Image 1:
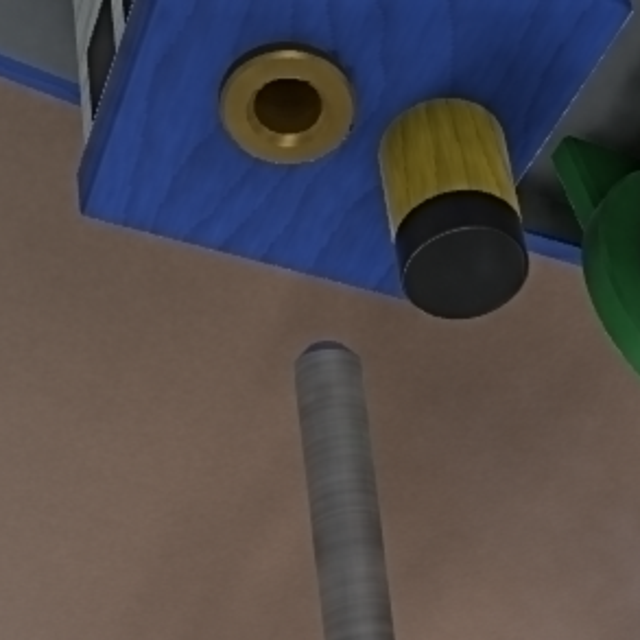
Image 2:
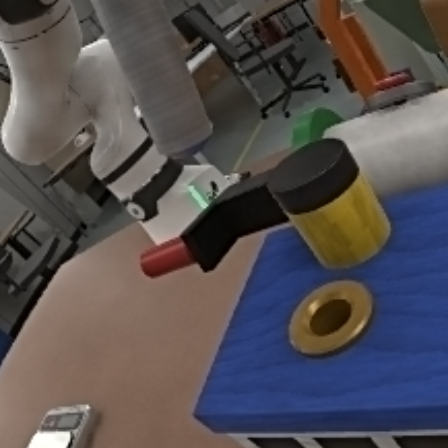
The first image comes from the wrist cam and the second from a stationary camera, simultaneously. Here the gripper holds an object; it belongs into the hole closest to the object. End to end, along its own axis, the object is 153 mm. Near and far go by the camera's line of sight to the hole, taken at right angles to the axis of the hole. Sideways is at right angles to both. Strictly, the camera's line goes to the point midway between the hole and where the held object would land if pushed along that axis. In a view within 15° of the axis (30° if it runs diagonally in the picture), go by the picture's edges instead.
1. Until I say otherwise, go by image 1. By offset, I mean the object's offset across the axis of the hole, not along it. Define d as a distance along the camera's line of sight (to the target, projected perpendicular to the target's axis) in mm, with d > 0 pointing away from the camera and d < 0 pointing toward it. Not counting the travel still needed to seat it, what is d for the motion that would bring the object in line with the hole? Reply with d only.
2

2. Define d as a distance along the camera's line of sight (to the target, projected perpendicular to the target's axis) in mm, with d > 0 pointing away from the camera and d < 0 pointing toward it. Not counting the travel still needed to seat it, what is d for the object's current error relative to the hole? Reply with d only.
-2
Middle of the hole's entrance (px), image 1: (289, 112)
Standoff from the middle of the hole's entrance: 37 mm
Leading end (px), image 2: (190, 151)
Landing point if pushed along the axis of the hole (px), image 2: (320, 316)
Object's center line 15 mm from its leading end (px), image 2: (149, 55)
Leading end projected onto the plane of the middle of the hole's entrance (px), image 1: (290, 102)
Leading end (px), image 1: (325, 349)

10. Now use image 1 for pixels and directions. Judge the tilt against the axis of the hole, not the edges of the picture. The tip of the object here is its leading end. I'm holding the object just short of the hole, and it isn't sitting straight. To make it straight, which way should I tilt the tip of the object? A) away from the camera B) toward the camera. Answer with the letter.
A

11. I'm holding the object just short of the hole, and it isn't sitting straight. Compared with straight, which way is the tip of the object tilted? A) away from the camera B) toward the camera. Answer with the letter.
B
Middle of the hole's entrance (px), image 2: (327, 313)
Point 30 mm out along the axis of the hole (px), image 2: (229, 184)
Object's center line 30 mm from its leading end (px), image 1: (355, 603)
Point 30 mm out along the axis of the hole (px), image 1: (316, 306)
